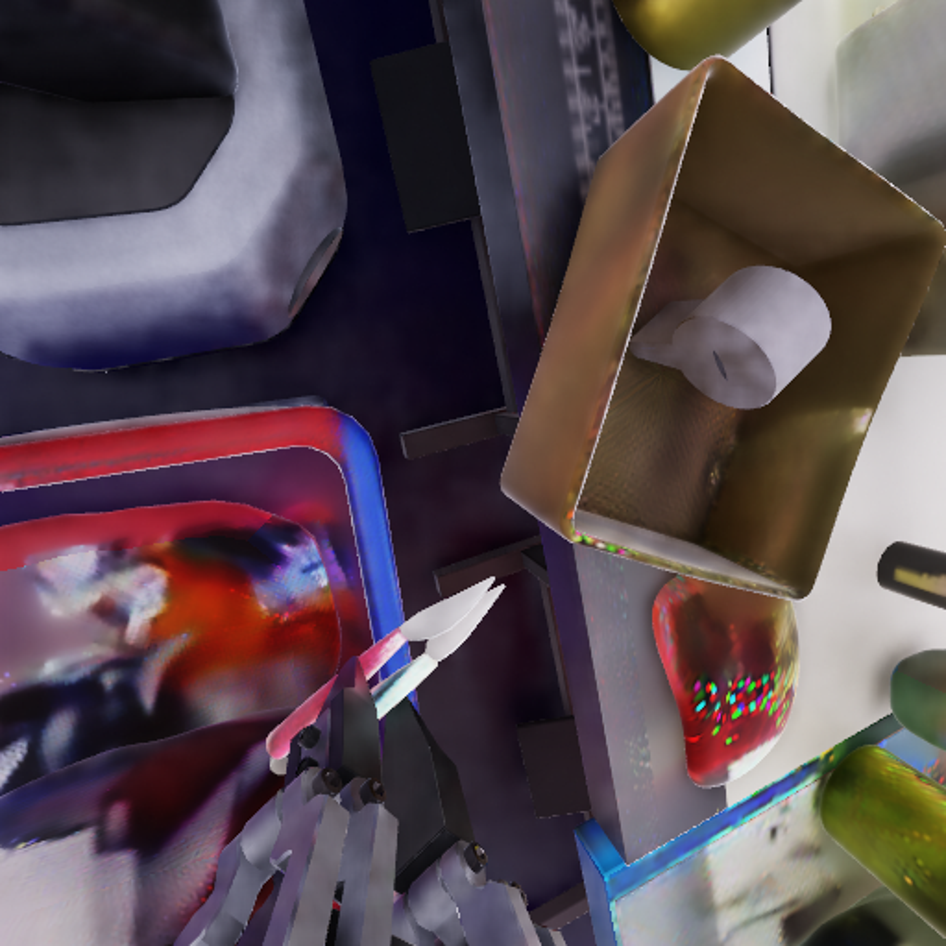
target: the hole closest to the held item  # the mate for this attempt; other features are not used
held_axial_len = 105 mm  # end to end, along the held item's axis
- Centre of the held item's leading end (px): (499, 581)
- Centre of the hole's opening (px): (720, 365)
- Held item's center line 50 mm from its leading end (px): (389, 673)
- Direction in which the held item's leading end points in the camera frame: [0.74, -0.66, -0.13]
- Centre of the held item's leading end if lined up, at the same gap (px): (500, 581)
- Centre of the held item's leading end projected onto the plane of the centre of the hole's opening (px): (713, 370)
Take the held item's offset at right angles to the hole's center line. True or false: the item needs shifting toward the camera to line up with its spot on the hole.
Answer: True
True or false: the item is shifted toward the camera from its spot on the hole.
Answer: False
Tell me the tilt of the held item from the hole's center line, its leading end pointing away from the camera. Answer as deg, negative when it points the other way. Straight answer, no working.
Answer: -15
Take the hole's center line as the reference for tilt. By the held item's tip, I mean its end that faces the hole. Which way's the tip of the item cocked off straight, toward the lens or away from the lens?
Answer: Toward
